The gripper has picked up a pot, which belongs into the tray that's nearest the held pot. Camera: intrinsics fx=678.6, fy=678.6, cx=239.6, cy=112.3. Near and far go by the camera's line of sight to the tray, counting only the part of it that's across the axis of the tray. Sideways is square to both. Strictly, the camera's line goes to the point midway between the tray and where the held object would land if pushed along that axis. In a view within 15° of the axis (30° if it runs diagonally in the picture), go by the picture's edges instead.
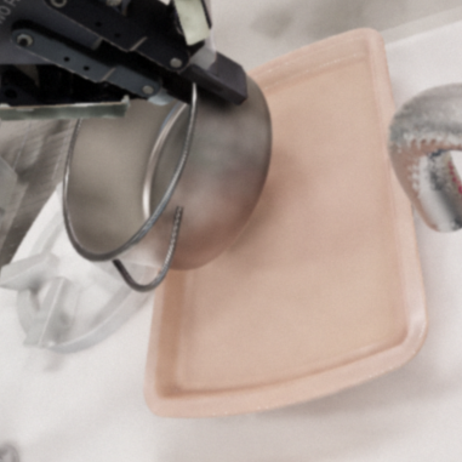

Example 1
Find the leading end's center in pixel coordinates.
[206, 168]
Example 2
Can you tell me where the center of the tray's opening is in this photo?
[270, 198]
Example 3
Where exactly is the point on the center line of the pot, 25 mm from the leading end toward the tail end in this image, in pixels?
[169, 156]
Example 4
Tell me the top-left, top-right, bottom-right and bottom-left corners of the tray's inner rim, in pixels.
[187, 106], [368, 27], [414, 357], [149, 412]
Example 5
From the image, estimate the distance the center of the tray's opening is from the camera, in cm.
37.2 cm
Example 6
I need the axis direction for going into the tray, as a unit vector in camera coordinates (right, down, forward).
[0.55, 0.58, 0.60]
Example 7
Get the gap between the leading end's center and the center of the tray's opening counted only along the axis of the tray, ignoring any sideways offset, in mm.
25.2
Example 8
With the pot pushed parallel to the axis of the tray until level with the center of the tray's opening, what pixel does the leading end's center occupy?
[232, 192]
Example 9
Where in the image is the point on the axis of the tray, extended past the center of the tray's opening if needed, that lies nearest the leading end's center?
[245, 174]
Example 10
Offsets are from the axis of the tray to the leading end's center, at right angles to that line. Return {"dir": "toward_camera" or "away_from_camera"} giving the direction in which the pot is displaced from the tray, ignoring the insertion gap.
{"dir": "away_from_camera"}
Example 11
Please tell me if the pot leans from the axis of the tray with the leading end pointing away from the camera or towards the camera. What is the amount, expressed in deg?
1.1° towards
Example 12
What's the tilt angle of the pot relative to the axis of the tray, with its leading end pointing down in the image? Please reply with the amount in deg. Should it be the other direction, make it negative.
-19.5
